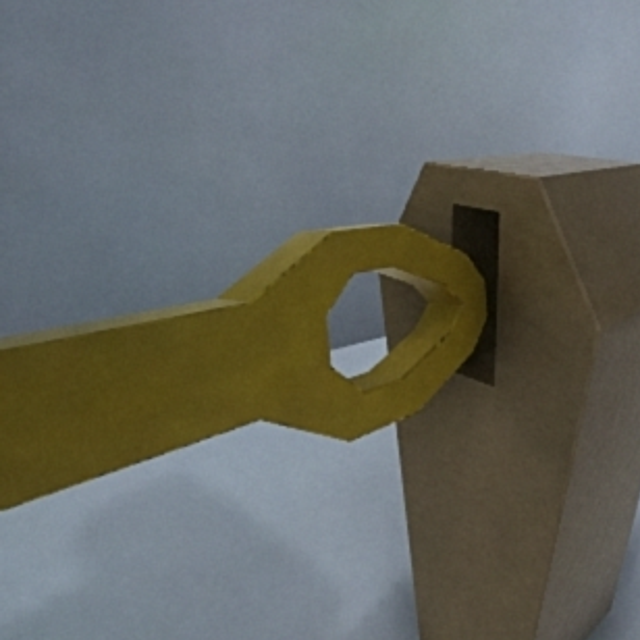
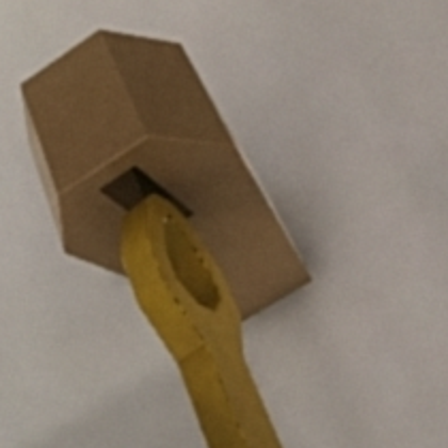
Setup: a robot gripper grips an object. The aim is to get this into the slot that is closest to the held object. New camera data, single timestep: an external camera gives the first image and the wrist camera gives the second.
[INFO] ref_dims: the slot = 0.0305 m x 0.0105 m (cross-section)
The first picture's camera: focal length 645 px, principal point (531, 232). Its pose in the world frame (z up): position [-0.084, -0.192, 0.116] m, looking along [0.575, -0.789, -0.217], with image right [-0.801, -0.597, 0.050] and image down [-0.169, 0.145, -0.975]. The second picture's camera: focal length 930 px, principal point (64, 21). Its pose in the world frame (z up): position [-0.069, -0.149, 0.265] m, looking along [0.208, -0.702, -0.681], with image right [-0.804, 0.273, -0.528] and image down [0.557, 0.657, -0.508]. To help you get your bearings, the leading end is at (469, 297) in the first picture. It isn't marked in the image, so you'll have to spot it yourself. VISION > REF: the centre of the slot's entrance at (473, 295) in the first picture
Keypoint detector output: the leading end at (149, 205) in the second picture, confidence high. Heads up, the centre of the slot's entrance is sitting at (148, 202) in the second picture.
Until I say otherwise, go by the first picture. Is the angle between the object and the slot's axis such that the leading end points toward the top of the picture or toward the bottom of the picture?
down
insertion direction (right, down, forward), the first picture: [0.60, -0.14, 0.79]
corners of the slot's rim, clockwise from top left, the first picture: (452, 203), (499, 211), (494, 387), (449, 370)
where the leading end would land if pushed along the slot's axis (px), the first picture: (472, 296)

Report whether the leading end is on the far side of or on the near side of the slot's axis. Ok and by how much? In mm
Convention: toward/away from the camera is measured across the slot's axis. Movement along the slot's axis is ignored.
0.3 mm to the far side

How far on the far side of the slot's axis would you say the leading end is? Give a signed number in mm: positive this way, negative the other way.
0.3

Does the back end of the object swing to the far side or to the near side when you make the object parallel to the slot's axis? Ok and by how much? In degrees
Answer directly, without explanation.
1 deg to the far side
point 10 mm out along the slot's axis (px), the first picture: (431, 309)
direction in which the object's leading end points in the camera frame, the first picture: [0.60, -0.10, 0.80]

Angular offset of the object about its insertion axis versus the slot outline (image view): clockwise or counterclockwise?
counterclockwise
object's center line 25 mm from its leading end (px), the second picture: (184, 294)
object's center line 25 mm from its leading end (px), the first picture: (348, 329)
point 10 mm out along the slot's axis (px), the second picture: (163, 236)
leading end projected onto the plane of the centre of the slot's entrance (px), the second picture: (148, 202)
